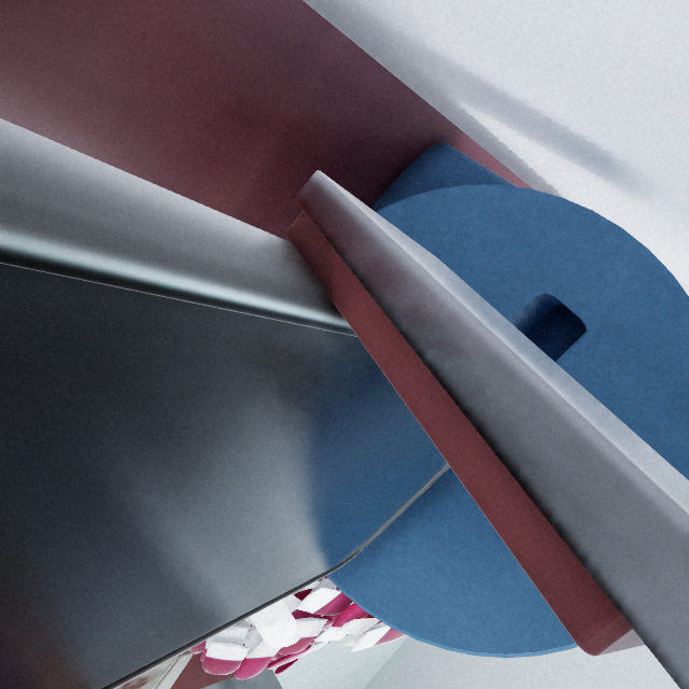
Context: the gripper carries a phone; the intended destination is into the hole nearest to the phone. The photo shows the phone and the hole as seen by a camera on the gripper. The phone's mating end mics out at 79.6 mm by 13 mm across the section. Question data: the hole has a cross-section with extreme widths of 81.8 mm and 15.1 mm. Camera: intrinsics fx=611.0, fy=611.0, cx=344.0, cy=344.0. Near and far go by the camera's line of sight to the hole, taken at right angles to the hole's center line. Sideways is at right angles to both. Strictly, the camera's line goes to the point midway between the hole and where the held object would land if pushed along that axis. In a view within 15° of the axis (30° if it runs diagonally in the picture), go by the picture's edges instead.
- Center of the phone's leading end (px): [428, 456]

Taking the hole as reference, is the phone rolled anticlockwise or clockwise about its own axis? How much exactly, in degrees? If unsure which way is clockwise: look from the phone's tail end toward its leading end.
0.5° clockwise

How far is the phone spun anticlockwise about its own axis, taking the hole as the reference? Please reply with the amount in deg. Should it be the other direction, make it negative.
-0.5
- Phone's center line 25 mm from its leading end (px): [393, 465]

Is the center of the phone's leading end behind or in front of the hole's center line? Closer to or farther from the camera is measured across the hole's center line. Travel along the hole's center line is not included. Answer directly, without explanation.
Behind

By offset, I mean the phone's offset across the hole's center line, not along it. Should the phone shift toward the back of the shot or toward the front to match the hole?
Toward the front
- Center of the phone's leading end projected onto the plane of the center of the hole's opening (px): [431, 455]
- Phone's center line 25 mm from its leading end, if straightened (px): [395, 472]
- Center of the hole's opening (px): [456, 418]

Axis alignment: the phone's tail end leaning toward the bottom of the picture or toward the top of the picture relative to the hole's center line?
Up
